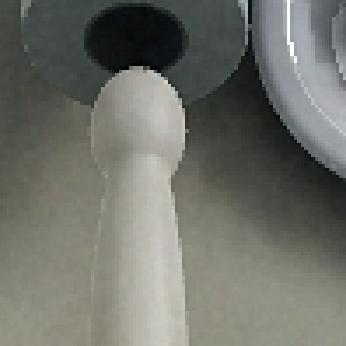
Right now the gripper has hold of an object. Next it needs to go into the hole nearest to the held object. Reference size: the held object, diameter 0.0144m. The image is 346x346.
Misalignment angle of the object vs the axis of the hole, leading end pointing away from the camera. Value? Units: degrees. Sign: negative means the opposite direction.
+1
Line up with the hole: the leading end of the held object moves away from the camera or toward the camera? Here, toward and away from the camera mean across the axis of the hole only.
away
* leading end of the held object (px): [138, 77]
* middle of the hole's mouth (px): [135, 41]
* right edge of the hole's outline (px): [183, 42]
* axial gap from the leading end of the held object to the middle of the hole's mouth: 10.1 mm
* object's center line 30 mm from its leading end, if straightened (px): [138, 253]
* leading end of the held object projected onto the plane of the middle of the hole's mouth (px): [137, 22]
